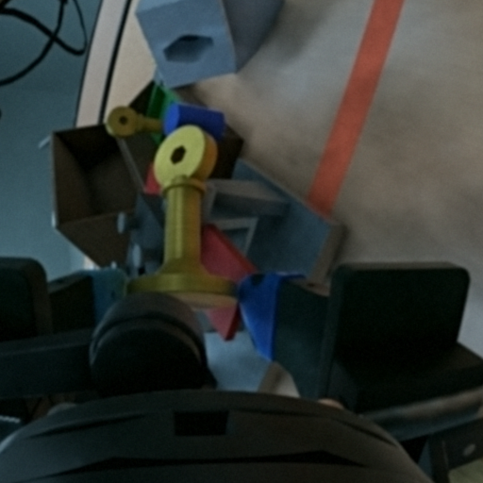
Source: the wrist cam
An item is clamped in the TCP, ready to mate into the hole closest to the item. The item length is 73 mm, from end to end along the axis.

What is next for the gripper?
Tilt the item's tail end 13.2° closer to the camera, pivoting on its leading end. Then slide it straight in.
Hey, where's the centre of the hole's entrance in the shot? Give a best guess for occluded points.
[188, 49]
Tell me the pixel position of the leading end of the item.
[185, 131]
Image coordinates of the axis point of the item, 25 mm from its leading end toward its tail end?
[183, 182]
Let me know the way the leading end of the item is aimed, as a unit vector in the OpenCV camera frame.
[-0.04, -0.94, 0.33]
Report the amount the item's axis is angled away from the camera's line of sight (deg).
53.8
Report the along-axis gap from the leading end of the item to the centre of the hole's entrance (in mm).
76
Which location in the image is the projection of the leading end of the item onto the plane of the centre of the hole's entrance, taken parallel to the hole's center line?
[188, 49]
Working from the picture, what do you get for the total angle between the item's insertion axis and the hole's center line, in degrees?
13.2
